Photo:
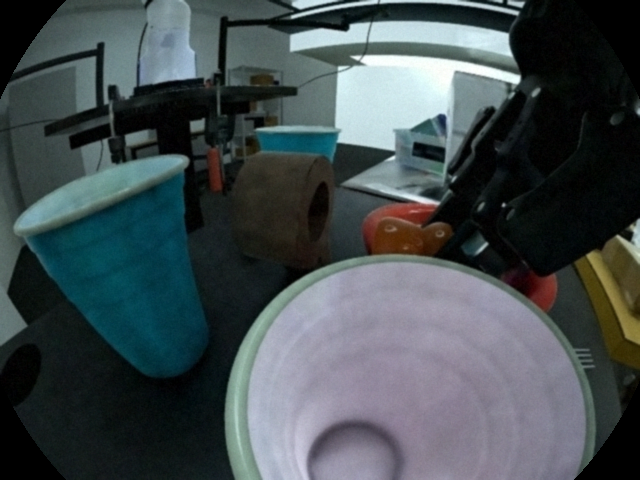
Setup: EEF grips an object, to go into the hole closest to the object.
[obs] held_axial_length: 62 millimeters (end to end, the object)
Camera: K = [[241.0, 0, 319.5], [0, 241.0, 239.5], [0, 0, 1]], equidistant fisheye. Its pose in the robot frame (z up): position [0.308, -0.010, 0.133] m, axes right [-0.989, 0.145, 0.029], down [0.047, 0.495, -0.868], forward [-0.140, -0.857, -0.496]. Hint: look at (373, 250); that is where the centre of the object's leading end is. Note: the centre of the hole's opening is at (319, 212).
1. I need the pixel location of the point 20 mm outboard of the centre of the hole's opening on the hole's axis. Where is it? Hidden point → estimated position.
(353, 218)

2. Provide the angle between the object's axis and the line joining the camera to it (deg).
84

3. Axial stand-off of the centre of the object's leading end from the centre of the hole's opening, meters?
0.0346 m

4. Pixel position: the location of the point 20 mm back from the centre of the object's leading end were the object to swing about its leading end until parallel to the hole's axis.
(409, 257)

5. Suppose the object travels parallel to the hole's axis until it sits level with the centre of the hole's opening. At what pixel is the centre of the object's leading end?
(312, 239)

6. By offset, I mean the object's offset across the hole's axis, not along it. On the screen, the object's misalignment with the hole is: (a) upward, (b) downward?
(b) downward

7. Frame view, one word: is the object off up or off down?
down

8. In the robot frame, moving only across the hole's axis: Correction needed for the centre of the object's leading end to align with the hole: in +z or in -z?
+z

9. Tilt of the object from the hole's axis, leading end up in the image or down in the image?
down

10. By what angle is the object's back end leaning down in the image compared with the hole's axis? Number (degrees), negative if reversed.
-6

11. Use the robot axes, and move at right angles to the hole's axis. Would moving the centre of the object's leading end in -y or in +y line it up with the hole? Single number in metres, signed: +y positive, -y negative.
-0.0110

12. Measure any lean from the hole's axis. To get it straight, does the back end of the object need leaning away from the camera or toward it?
Away from the camera

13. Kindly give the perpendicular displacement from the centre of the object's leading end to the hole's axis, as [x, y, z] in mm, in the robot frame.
[-5.5, -11.0, 11.3]

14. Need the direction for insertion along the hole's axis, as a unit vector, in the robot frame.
[0.90, -0.44, 0.00]

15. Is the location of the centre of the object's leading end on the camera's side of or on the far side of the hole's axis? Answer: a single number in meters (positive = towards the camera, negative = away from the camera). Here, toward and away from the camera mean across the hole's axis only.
0.0057

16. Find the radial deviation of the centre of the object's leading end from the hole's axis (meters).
0.0167
